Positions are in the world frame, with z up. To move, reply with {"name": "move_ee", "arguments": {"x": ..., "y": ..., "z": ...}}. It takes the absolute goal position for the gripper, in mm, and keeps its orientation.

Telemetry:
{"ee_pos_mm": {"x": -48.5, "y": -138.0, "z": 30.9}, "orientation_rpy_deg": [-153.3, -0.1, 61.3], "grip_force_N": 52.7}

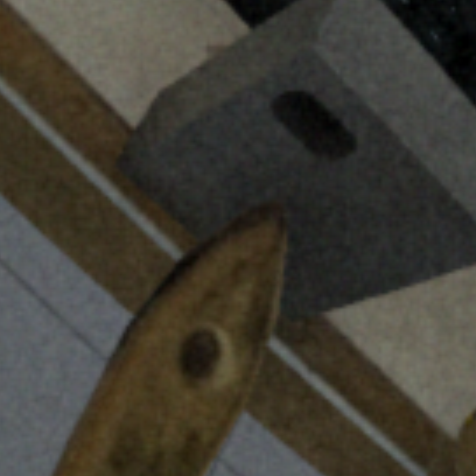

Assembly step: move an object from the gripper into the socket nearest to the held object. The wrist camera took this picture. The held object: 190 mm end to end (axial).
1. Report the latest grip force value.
52.7 N

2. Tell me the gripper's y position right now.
-138.0 mm
